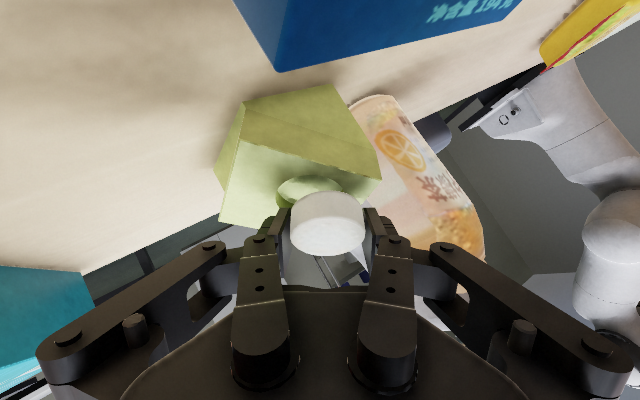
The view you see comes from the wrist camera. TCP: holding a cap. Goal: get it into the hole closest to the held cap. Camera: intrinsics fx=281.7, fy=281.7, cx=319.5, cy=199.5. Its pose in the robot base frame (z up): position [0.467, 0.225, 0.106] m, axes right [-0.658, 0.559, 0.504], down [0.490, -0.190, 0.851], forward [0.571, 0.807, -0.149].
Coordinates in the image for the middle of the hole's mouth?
(310, 199)
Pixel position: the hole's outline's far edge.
(311, 219)
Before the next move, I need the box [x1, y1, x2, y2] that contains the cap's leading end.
[291, 189, 361, 231]
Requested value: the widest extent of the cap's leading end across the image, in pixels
71 px
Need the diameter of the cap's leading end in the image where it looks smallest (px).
42 px
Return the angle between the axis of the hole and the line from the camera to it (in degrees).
51 deg
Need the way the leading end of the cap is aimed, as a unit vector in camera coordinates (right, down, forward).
[-0.03, -0.78, 0.62]
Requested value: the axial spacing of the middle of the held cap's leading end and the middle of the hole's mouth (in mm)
11.6 mm
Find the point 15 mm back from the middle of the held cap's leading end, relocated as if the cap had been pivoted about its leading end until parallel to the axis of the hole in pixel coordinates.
(327, 236)
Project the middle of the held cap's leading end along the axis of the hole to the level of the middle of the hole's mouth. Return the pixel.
(325, 196)
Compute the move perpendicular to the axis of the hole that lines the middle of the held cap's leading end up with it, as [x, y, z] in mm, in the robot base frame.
[7.5, -4.0, -3.4]
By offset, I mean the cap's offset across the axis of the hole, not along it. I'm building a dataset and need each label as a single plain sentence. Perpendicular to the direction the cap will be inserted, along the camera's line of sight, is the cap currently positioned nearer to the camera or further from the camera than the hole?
It is positioned nearer to the camera.
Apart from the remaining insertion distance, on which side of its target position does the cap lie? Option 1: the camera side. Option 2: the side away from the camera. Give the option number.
1
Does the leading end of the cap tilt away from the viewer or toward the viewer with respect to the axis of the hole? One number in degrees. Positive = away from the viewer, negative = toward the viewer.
-1
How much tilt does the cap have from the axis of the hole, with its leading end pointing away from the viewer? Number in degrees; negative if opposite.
-1
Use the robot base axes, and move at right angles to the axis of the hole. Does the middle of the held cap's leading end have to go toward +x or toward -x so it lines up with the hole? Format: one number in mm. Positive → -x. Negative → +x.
-7.5
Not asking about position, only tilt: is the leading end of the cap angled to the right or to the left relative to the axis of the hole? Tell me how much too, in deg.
0 deg
